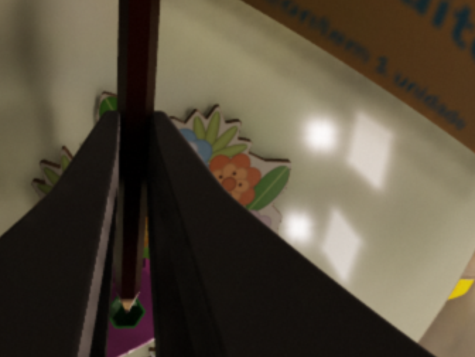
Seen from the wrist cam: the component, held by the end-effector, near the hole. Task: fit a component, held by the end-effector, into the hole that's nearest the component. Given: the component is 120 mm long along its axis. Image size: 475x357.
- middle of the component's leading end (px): [126, 312]
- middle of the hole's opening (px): [125, 312]
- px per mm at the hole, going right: 3.0
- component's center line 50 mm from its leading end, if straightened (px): [113, 290]
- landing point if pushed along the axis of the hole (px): [126, 313]
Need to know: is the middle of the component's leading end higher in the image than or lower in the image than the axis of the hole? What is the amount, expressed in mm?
lower, 0.4 mm
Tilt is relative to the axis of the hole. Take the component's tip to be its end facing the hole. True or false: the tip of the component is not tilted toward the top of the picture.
True
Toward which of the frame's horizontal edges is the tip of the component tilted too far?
Toward the bottom edge
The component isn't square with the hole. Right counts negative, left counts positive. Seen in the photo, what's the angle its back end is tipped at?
-4°
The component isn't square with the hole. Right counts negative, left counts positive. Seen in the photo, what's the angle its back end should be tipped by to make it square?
4°
